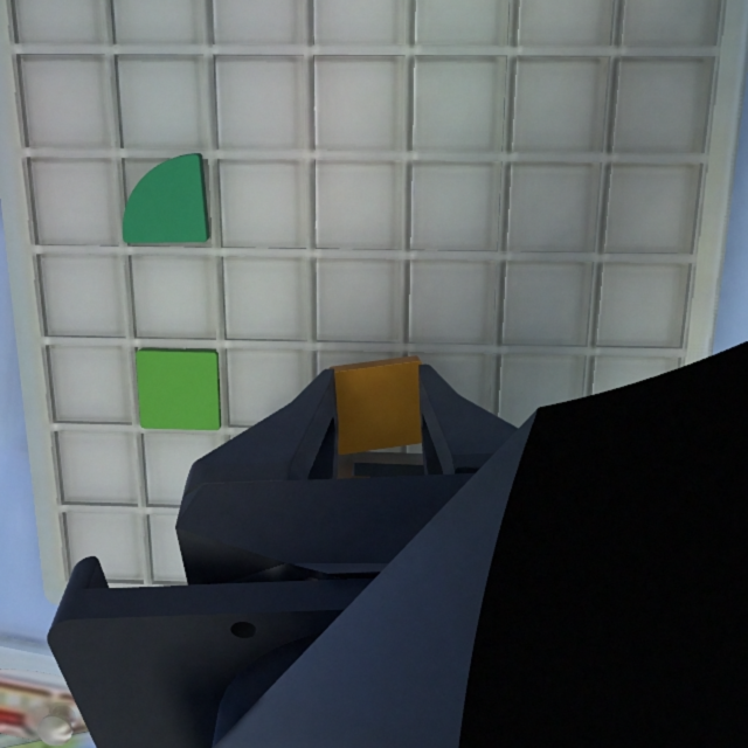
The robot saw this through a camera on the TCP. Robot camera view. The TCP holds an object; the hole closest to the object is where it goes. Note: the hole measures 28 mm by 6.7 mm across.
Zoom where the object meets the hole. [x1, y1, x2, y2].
[220, 300, 480, 560]
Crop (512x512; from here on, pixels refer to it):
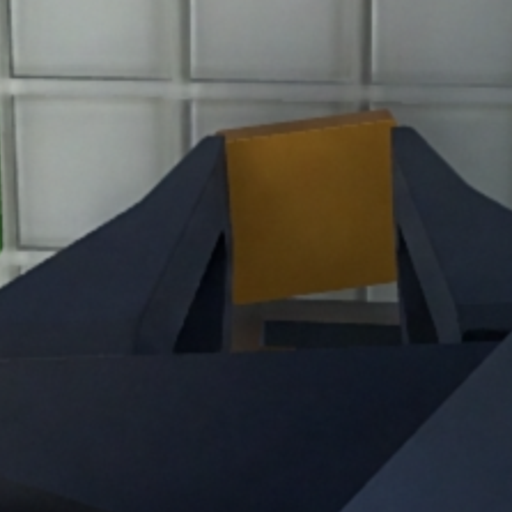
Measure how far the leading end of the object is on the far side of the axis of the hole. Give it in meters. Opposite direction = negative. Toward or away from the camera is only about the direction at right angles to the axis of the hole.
0.0097
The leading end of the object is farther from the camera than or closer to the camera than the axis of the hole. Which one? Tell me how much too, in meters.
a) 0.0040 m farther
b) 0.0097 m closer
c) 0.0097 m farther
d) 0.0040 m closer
c
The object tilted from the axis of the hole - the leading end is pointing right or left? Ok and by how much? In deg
4.0 degrees right
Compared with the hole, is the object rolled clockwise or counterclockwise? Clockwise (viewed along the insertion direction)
counterclockwise
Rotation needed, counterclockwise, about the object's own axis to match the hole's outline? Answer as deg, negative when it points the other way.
-13.5
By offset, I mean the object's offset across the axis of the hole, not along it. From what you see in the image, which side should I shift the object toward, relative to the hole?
The right
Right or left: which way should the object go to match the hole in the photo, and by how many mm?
Right, 6.2 mm
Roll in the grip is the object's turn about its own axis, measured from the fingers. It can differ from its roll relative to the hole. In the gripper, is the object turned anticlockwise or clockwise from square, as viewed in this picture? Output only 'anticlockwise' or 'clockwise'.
anticlockwise
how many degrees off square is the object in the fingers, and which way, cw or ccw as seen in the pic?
10.2° ccw
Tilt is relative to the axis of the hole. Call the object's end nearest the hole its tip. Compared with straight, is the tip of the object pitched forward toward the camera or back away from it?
The tip is pitched forward toward the camera.
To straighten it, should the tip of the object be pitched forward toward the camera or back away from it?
The tip should be pitched back away from the camera.
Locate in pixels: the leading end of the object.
[316, 286]
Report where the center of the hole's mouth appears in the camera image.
[358, 336]
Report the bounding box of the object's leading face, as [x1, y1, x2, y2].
[227, 266, 405, 306]
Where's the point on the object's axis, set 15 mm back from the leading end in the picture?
[310, 195]
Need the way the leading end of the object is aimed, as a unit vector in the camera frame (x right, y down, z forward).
[0.07, 0.91, 0.41]
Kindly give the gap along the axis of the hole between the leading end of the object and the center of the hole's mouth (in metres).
0.0021
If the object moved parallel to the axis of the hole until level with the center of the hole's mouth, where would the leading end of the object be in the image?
[316, 298]
